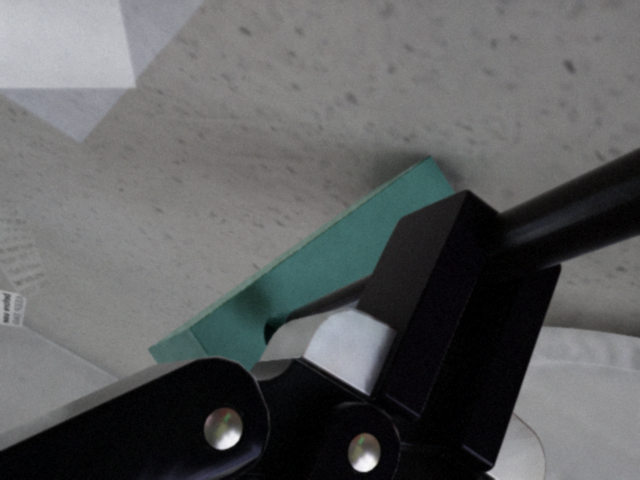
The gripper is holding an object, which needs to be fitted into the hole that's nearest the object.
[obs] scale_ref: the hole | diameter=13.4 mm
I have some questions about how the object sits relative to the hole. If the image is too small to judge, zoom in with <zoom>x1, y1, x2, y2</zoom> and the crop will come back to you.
<zoom>230, 270, 340, 380</zoom>
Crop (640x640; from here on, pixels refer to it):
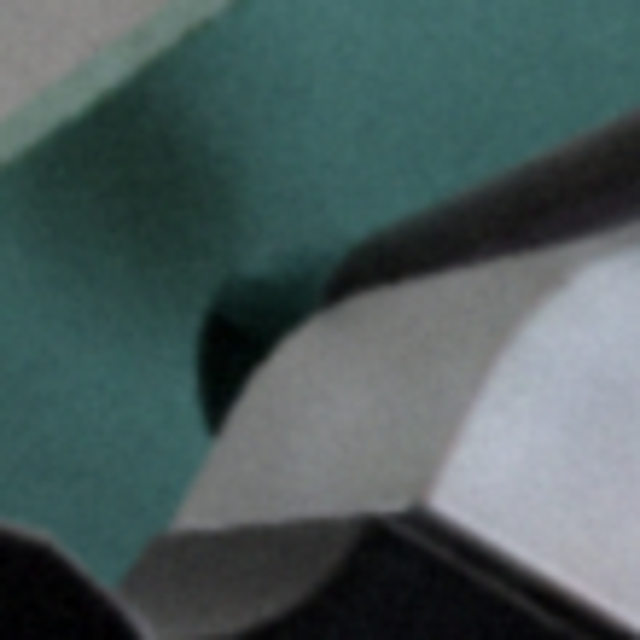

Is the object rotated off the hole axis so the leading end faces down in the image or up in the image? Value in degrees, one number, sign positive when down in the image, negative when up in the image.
1.2

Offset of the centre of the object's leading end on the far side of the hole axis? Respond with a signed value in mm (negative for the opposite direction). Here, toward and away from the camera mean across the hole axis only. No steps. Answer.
-2.3

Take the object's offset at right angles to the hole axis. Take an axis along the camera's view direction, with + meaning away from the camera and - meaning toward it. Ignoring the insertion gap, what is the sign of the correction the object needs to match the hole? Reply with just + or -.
+

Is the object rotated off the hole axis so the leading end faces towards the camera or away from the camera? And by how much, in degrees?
away, 0.7 degrees

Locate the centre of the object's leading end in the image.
(407, 353)

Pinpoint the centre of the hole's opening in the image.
(330, 378)

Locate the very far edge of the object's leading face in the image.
(505, 318)

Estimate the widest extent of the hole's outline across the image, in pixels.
297 px

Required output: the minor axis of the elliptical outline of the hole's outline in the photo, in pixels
257 px

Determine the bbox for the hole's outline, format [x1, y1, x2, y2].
[196, 232, 459, 527]

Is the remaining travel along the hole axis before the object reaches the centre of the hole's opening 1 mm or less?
no

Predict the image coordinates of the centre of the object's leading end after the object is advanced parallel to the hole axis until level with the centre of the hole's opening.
(288, 395)

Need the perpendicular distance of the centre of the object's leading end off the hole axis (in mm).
2.3 mm
